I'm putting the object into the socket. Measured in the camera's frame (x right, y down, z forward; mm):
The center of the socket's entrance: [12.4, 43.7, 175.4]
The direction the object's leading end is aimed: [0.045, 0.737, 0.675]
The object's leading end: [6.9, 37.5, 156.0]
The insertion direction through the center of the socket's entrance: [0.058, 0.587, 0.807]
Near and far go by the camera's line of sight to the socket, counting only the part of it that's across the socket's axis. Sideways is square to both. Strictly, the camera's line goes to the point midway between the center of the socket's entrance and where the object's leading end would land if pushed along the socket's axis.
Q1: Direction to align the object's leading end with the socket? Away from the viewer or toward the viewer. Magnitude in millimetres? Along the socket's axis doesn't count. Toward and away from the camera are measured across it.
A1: 6.5 mm away
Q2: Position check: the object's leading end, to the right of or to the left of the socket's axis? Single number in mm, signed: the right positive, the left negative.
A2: -4.4
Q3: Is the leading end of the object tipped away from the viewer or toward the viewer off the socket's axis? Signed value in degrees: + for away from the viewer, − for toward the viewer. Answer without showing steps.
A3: -11
